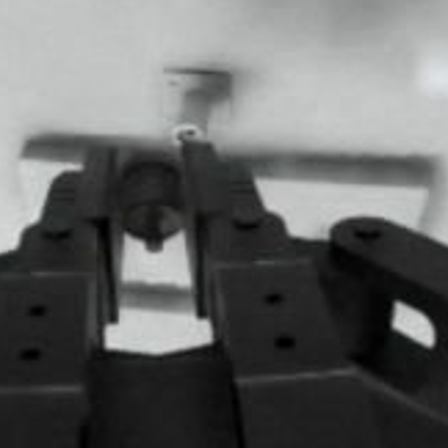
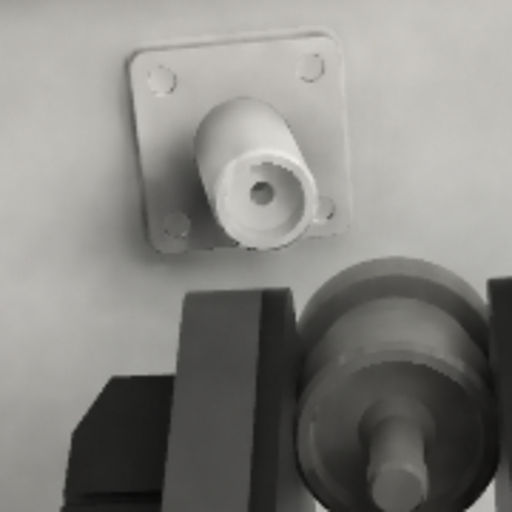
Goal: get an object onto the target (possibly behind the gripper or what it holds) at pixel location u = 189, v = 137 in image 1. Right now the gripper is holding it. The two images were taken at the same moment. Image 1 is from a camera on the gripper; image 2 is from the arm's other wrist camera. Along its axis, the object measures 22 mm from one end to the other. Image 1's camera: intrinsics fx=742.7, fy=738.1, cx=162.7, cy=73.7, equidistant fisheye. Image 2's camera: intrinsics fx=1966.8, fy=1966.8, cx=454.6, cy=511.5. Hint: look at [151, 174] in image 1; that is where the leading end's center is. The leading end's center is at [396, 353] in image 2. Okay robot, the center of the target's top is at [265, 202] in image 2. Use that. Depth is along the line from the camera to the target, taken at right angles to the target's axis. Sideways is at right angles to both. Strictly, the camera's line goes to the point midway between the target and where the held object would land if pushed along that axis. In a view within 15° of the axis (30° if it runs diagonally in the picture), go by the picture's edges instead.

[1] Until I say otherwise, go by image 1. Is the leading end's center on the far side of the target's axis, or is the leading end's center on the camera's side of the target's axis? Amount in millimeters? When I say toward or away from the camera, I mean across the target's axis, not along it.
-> Camera's side, 4.3 mm
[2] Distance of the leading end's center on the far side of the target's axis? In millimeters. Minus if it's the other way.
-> -4.3
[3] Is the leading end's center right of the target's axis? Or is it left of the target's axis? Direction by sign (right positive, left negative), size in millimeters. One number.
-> -7.1
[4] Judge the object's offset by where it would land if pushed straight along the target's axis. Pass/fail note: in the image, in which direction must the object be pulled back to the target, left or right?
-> Right
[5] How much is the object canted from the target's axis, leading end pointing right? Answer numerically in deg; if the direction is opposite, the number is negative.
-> -10
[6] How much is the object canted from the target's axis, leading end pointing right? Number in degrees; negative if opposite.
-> -10
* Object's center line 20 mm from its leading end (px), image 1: [153, 240]
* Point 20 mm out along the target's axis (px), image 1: [179, 193]
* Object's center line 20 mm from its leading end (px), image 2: [397, 476]
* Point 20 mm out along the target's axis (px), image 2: [302, 291]
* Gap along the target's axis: 20.1 mm
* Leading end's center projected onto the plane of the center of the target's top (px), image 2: [350, 258]
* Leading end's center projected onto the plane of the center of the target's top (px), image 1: [163, 118]
